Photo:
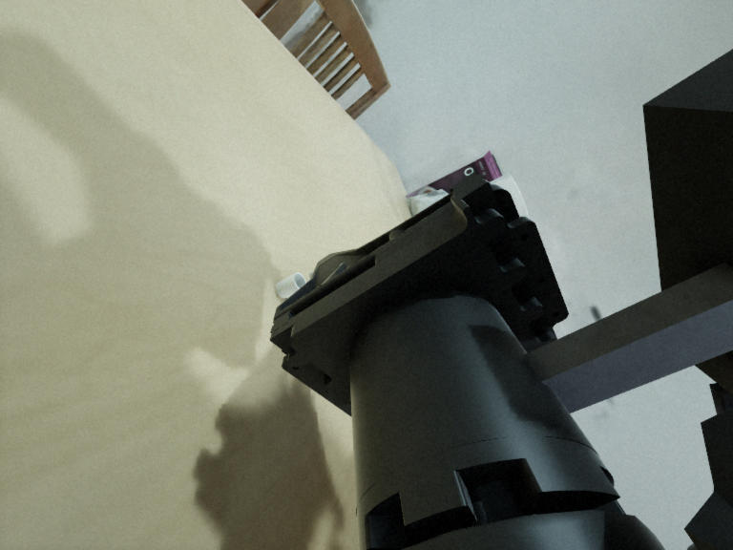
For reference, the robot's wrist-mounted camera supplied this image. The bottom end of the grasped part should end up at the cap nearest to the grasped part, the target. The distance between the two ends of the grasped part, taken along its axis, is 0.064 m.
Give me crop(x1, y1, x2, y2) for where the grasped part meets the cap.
crop(260, 220, 360, 320)
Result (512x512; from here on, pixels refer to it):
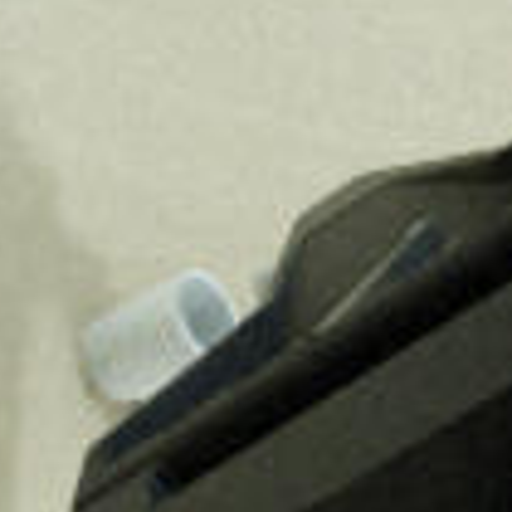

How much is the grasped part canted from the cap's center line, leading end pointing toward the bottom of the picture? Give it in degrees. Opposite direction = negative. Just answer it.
-6

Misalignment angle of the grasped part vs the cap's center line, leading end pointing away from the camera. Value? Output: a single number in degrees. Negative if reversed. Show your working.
Leading end at (269, 290)
10 mm back along its center line: (320, 275)
If it were straight, that would be at (326, 264)
The difference has a component of 7.6 px nearer to the camera
At about 3.45 px/mm, that's 7.6 / 3.45 = 2.2 mm
Its tail end leans asin(2.2 / 10) = 13° that way, so its leading end points further from the camera
Final answer: 13

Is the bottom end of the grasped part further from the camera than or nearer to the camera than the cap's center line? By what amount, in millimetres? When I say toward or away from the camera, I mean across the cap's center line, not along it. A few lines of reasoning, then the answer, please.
Leading end at (269, 290), cap at (208, 317)
Gap along the axis ≈ 15.5 mm
Pushed straight in, it lands at (184, 328)
Its miss has a component of 26.4 px nearer to the camera
Scale that way ≈ 3.83 px/mm
Offset = 26.4 / 3.83 = 6.9 mm
Final answer: 6.9 mm nearer
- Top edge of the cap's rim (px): (189, 277)
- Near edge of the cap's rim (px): (185, 327)
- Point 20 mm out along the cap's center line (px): (316, 268)
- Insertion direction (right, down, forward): [-0.86, 0.36, 0.35]
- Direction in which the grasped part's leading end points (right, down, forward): [-0.82, 0.20, 0.54]
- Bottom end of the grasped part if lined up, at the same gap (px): (291, 279)
